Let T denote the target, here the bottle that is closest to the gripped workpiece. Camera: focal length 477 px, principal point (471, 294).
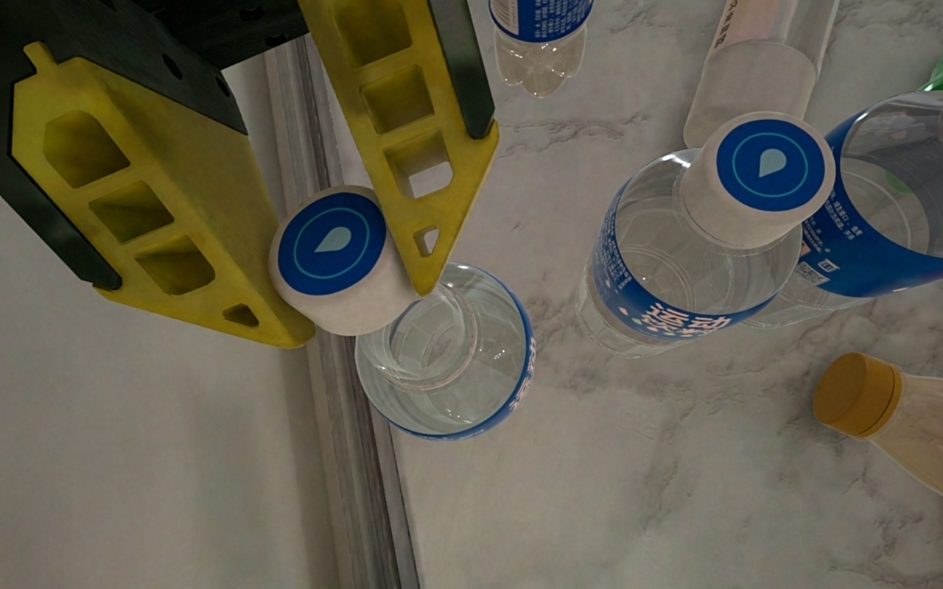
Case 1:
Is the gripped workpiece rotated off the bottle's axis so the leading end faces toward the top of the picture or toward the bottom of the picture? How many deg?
Down, 11°
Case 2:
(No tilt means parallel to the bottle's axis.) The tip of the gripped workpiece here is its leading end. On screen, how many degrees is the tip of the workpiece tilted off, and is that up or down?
11°, down
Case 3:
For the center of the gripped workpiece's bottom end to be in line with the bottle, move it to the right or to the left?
Right
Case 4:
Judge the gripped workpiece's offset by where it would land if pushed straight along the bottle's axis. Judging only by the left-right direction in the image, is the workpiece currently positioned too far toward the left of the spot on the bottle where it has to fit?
Yes
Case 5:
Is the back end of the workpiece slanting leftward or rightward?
It slants leftward.
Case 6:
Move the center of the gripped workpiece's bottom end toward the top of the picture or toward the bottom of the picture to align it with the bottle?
Down
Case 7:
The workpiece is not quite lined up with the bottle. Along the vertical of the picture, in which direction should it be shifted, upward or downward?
Downward
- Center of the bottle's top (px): (408, 324)
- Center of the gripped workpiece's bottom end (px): (361, 274)
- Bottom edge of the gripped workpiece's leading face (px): (352, 336)
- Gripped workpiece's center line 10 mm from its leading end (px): (342, 254)
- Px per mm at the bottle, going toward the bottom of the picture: 4.0
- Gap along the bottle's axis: 9 mm
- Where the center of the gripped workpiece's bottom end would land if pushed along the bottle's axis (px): (374, 283)
